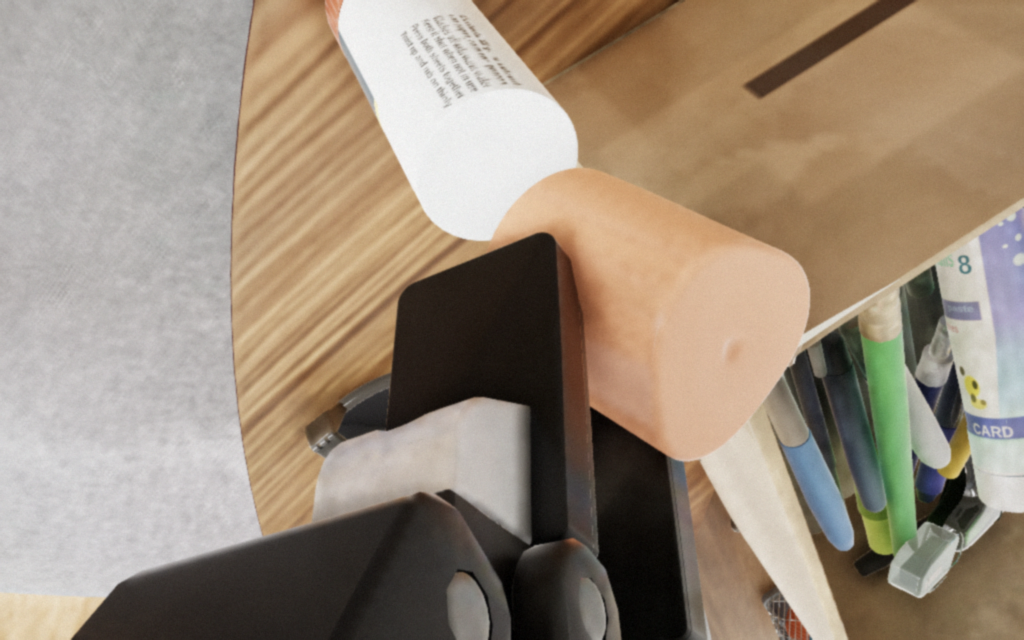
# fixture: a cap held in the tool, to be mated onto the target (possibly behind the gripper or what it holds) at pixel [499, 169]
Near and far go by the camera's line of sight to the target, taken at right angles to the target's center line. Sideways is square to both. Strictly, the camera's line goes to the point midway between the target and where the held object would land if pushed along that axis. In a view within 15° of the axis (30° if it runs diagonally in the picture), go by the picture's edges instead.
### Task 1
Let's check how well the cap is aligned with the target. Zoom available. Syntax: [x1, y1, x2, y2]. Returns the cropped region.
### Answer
[310, 20, 840, 550]
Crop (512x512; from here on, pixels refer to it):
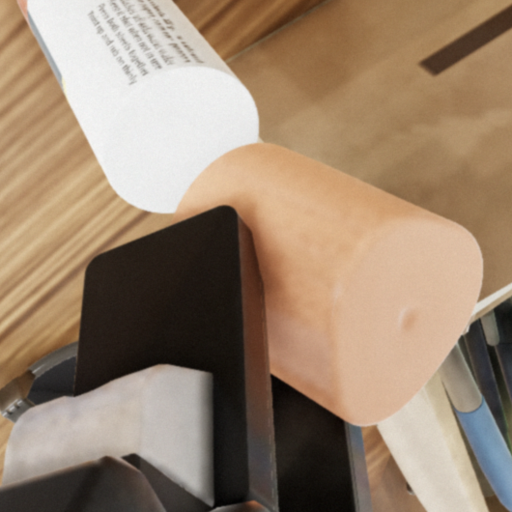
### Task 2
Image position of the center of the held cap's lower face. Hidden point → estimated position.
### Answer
(243, 239)
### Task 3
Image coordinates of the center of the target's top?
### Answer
(182, 144)
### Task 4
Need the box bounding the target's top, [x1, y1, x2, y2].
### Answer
[102, 68, 260, 213]
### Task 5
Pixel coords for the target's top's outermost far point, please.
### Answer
(218, 197)
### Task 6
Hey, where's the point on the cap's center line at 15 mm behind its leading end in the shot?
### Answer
(318, 275)
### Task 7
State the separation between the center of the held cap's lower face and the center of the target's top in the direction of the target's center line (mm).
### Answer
26.9
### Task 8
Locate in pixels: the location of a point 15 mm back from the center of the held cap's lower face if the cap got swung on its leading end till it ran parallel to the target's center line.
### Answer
(288, 306)
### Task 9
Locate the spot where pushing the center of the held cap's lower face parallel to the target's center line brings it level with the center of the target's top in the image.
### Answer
(181, 144)
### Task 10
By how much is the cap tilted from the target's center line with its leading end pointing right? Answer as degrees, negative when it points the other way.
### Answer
-21
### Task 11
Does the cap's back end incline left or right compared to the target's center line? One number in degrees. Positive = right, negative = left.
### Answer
21
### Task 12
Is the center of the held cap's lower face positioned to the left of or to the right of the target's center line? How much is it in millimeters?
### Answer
0.3 mm left
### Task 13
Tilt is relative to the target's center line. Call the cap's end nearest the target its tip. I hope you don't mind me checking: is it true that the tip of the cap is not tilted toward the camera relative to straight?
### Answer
Yes
